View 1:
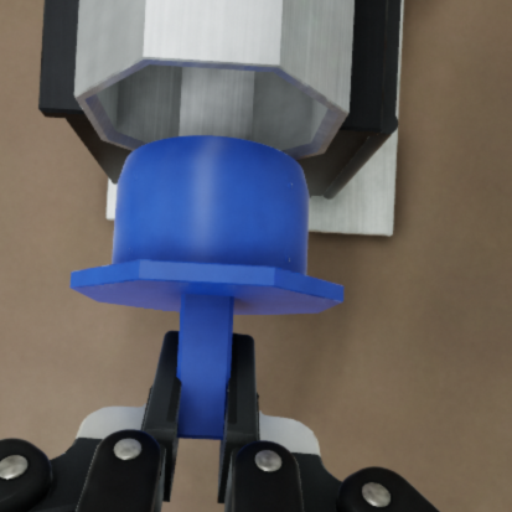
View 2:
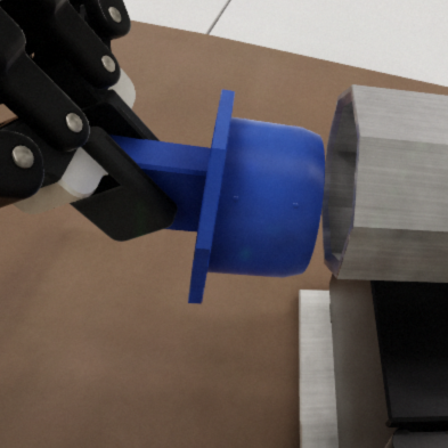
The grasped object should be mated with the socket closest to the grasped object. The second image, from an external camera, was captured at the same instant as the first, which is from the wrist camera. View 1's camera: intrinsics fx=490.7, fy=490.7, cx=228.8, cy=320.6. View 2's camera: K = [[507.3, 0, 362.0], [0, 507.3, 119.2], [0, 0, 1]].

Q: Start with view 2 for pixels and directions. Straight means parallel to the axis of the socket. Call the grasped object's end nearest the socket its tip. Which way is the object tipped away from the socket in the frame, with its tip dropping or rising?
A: dropping

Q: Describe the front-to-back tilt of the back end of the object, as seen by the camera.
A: Leaning toward the camera

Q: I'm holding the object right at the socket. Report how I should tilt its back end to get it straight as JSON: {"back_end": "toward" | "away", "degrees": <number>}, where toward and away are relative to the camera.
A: {"back_end": "away", "degrees": 3}

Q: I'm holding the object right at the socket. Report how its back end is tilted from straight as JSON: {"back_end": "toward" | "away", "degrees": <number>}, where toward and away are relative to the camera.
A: {"back_end": "toward", "degrees": 3}

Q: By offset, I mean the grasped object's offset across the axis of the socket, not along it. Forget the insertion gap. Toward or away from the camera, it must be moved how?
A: Toward the camera

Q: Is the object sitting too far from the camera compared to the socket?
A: Yes

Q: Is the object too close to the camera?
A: No.

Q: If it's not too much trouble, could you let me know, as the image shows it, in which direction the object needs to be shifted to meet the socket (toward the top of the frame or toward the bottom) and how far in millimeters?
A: Toward the top of the frame, 8.3 mm

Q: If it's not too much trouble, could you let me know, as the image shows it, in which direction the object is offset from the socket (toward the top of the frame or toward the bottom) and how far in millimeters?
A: Toward the bottom of the frame, 8.3 mm

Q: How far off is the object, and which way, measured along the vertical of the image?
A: 8.3 mm toward the bottom
